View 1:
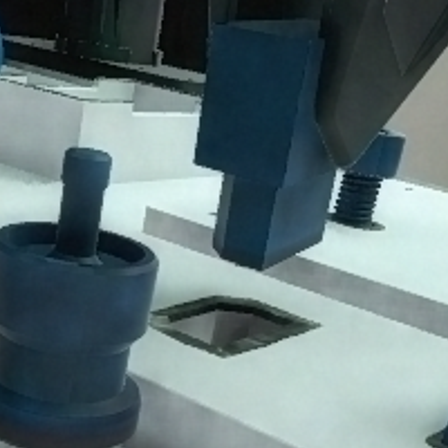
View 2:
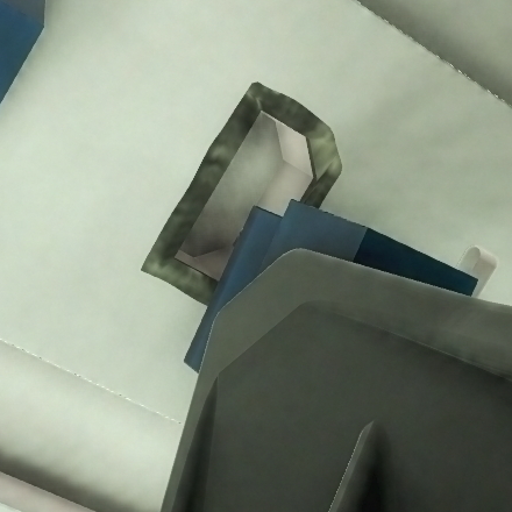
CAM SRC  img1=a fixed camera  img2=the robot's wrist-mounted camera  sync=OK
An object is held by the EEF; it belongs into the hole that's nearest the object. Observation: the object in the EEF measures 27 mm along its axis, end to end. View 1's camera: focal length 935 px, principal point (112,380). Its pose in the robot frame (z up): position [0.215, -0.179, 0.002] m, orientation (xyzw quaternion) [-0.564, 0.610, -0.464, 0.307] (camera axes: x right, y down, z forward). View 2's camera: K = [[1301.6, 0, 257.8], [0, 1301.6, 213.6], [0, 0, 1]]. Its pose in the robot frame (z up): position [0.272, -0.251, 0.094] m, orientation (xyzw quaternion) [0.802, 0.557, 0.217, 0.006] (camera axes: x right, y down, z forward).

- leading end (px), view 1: (262,246)
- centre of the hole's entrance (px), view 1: (225,321)
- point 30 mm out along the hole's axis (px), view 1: (277,73)
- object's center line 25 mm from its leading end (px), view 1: (299,43)
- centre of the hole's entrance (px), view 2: (254,205)
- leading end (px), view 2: (254,298)
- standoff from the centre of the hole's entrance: 8.5 mm
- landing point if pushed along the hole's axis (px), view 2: (228,274)
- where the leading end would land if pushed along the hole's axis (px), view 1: (249,308)
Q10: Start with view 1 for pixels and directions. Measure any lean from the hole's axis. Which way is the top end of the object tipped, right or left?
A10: It's tipped left.
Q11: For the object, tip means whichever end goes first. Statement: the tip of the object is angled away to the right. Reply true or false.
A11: true
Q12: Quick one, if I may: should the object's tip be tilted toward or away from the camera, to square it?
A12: Toward
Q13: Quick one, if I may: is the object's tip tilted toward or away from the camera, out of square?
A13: Away
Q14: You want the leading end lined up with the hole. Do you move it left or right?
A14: left
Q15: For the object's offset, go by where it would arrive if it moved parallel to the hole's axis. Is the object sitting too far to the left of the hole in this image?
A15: No
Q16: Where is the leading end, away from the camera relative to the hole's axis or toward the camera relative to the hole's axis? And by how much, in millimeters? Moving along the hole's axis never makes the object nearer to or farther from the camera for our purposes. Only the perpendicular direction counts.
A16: away, 7.7 mm
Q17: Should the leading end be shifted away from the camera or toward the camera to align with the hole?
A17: toward
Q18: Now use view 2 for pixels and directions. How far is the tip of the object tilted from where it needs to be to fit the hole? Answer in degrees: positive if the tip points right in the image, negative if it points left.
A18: -2°
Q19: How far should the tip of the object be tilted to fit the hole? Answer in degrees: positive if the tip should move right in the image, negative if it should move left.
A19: +2°
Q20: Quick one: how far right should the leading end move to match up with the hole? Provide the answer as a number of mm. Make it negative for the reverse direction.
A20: 3.0
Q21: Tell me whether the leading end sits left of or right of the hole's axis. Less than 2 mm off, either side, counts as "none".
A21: left
